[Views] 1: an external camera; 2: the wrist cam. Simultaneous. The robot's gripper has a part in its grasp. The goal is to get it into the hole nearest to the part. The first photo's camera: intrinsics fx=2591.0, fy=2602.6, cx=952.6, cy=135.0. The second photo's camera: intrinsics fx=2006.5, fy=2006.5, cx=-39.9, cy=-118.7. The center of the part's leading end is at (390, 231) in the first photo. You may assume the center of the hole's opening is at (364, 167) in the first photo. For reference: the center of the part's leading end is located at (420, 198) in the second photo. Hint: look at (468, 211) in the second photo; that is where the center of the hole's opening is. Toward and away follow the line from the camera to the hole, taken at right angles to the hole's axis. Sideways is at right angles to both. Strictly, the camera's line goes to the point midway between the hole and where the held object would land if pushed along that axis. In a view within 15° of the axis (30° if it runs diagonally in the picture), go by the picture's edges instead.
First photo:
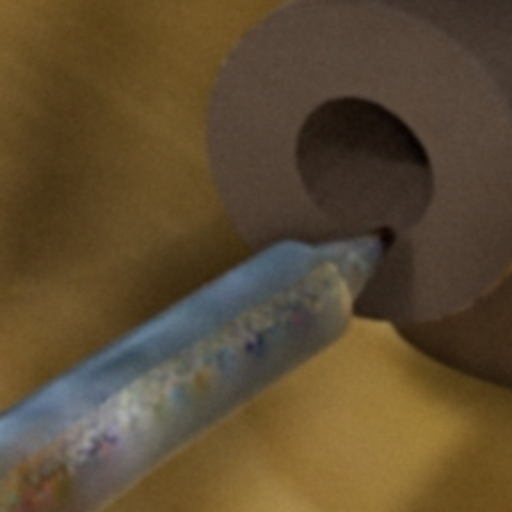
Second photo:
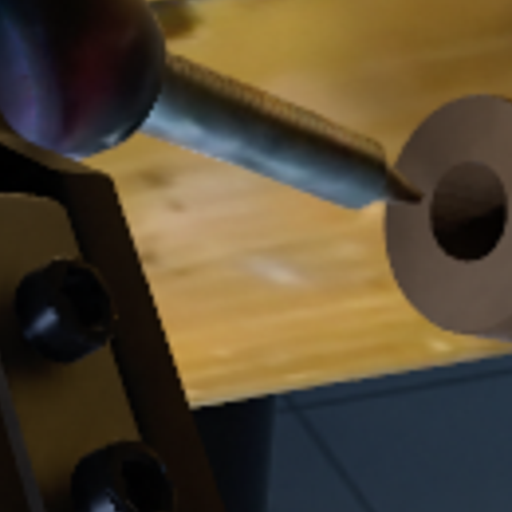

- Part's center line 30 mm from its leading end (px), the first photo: (66, 477)
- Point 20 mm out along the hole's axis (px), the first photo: (203, 315)
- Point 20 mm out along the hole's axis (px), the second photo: (301, 176)
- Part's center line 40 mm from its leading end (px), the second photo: (105, 73)
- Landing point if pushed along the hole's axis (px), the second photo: (437, 201)
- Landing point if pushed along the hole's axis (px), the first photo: (405, 216)

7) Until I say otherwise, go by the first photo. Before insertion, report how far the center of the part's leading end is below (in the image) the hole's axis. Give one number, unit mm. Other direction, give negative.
4

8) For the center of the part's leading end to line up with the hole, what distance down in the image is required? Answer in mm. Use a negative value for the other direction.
-4

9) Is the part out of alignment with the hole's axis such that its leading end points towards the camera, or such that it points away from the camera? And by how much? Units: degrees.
Towards, 6°

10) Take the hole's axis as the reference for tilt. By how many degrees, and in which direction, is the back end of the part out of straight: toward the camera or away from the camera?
6°, away from the camera

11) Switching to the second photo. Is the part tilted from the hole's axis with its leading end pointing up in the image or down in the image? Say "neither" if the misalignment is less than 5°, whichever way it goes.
Down
